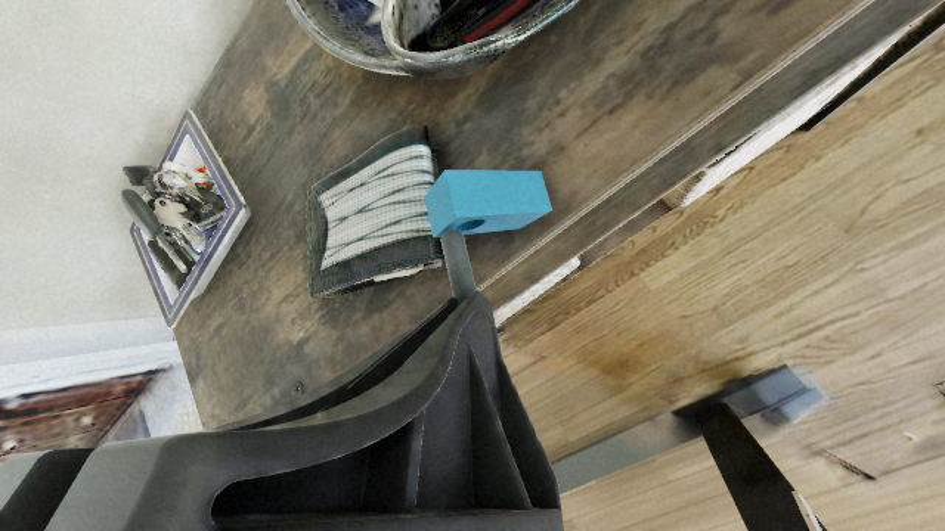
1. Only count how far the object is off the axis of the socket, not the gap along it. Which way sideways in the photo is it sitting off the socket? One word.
left

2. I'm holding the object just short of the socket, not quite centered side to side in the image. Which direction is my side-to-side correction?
Rightward.
